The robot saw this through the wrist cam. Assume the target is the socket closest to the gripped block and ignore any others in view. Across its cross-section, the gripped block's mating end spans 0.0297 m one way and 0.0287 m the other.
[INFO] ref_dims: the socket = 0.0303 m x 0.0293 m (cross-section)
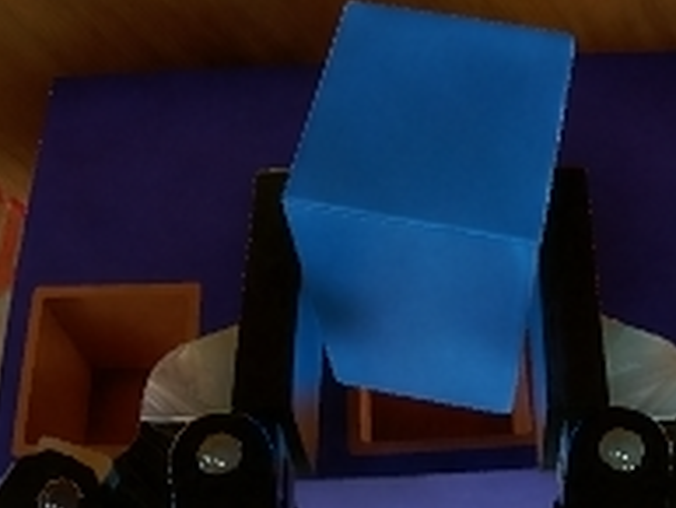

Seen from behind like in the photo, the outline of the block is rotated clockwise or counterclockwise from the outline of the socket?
clockwise
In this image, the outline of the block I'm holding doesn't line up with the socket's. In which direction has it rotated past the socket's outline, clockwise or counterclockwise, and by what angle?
Clockwise, 15°.
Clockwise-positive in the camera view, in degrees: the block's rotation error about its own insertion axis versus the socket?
15°
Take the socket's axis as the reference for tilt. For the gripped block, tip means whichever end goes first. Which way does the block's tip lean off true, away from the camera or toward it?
Away
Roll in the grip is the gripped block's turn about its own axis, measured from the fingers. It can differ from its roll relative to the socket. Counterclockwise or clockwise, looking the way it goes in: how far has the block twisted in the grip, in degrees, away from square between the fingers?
clockwise, 12 degrees
